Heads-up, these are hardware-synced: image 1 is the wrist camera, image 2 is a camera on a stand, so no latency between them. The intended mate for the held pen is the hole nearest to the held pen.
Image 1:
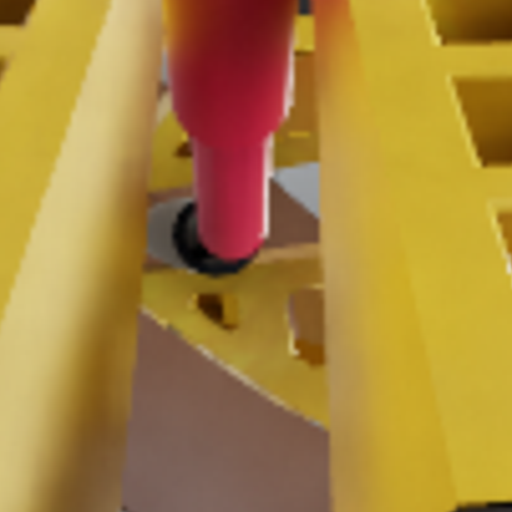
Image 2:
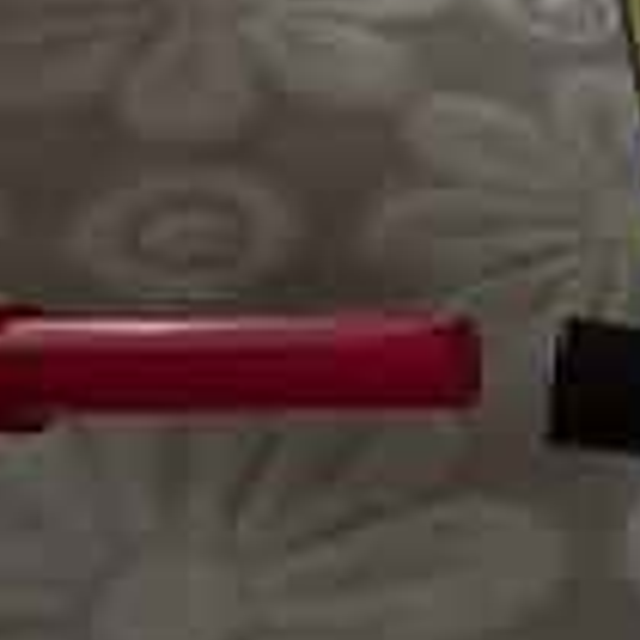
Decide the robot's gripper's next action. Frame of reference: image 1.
Tilt the held pen's rear end 11° right and 20° toward the bottom of the picture, pivoting on its leading end. Move the held pen 1 mm toward the bottom of the picture. Then push it straight in.
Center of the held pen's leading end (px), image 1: [232, 228]
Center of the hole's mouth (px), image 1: [218, 234]
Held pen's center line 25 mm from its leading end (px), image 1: [230, 141]
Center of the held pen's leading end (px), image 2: [465, 363]
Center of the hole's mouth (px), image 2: [554, 380]
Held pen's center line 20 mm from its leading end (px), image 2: [212, 366]
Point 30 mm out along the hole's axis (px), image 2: [105, 322]
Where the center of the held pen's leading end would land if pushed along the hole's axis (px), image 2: [554, 375]
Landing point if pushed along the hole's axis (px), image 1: [221, 228]
